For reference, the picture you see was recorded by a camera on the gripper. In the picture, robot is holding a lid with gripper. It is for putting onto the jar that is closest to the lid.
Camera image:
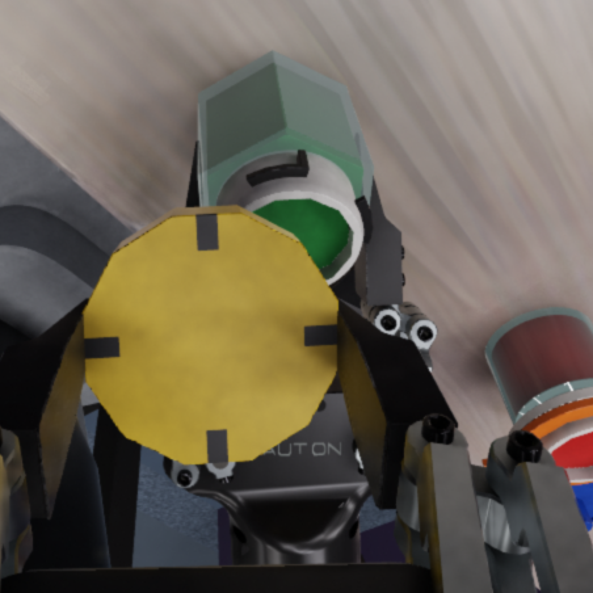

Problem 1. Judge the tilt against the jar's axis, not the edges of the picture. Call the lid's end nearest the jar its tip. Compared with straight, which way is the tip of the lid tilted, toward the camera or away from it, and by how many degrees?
Away from the camera, 32.8°

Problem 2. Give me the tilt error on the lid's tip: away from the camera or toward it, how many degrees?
Away from the camera, 32.8°

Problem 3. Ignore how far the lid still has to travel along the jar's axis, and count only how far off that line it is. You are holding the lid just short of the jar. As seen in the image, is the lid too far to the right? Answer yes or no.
No

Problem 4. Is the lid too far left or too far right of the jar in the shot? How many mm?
Left, 24.5 mm

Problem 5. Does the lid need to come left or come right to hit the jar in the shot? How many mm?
Right, 24.5 mm

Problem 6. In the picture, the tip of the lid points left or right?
left

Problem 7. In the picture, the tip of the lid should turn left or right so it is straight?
right

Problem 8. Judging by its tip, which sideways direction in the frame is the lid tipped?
Left

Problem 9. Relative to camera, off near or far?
Near
